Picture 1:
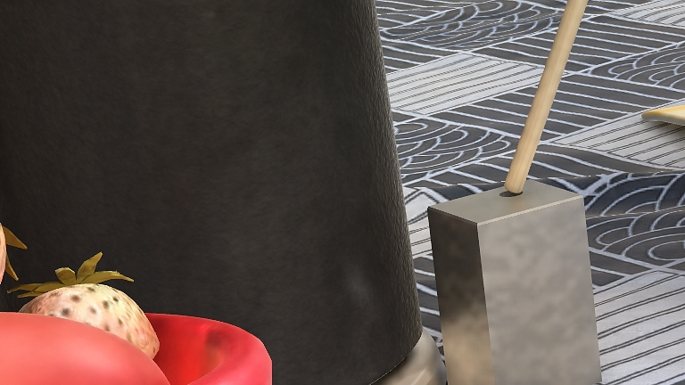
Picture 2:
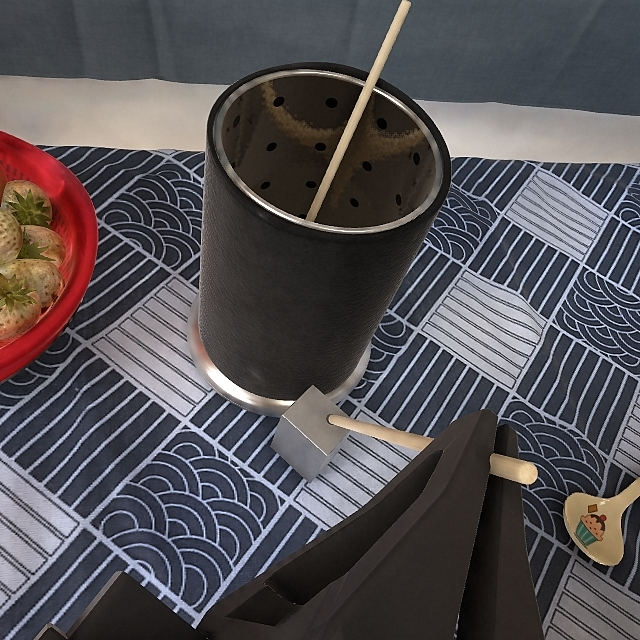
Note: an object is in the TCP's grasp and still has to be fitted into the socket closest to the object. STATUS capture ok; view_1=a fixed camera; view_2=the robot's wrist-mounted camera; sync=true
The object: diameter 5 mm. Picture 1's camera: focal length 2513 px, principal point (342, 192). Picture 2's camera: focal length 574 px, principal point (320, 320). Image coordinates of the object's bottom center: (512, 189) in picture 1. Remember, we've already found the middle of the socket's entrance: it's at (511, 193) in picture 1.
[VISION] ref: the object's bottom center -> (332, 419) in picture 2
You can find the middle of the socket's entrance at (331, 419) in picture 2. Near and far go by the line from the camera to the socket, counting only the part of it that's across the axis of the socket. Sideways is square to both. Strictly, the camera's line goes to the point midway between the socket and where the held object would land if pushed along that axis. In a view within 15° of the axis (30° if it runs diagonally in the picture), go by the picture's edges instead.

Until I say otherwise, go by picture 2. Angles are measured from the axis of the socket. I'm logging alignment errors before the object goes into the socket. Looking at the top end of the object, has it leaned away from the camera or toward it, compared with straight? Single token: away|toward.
toward
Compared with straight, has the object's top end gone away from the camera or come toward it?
Toward
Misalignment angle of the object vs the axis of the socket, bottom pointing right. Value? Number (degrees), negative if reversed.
-11
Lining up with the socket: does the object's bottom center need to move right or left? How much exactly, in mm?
left, 0.4 mm
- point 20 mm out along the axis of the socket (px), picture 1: (502, 118)
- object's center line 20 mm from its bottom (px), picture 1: (536, 120)
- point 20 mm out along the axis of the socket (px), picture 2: (340, 404)
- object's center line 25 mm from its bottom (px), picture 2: (342, 422)
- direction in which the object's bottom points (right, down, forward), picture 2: [-0.17, 0.11, 0.98]
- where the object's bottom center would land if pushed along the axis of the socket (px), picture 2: (332, 419)
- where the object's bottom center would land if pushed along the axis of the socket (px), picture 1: (512, 193)
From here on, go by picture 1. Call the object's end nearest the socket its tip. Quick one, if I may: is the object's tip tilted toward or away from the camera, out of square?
Away
